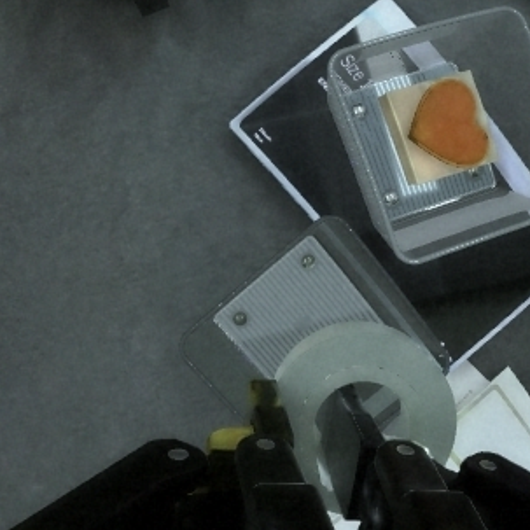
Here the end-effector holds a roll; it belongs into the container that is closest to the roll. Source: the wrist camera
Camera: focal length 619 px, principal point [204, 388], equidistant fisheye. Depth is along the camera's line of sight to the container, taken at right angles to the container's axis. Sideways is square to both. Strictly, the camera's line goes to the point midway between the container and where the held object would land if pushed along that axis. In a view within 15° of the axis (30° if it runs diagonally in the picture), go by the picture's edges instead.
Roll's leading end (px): [356, 408]
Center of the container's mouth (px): [319, 356]
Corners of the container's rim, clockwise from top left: [175, 346], [333, 212], [453, 367], [303, 485]
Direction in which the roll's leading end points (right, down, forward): [0.15, -0.27, 0.95]
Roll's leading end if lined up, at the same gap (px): [362, 445]
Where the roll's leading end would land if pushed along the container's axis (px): [314, 331]
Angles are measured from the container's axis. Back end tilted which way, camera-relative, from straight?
Toward the camera.
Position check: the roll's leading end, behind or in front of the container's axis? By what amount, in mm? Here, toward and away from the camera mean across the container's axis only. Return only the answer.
In front, 12.0 mm
